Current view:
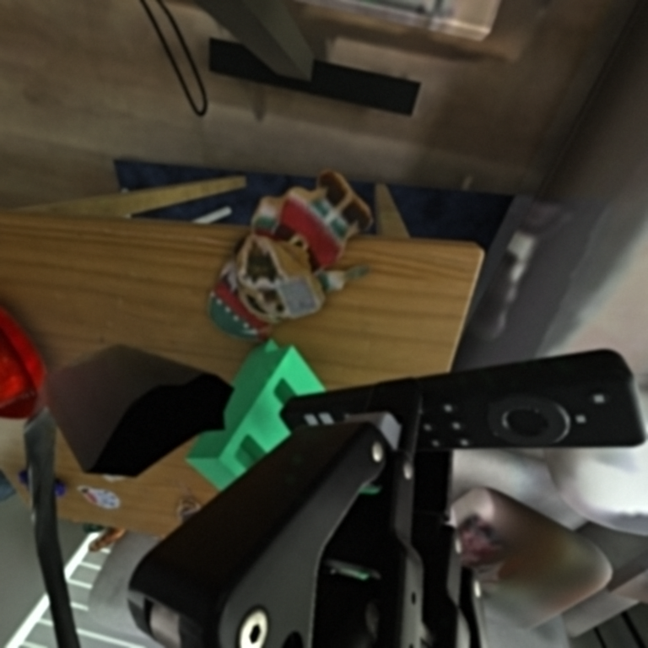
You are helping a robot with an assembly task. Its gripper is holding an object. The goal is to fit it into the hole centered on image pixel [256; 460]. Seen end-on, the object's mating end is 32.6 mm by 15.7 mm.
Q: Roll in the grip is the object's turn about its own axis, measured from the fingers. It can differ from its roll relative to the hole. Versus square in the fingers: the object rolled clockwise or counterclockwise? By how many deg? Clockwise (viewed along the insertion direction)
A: Clockwise, 6°

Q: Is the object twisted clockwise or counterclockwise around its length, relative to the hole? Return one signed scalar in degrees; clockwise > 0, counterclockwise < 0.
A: 7

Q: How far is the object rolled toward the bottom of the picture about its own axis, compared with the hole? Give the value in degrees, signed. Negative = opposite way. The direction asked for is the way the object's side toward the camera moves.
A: -7

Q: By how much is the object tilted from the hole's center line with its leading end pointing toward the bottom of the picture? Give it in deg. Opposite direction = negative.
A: -1

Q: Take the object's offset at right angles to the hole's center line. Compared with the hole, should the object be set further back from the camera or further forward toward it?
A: Further forward

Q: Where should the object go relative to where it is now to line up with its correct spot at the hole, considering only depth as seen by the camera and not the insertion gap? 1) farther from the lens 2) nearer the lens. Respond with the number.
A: 2
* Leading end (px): (294, 424)
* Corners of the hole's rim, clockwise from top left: (247, 432), (278, 464), (266, 488), (232, 456)
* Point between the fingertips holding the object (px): (413, 409)
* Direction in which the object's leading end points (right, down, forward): [-0.78, 0.25, 0.57]
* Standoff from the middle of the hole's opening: 27 mm
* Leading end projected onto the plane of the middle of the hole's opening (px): (264, 426)
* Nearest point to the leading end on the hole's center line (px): (287, 460)
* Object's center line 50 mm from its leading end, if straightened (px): (365, 417)
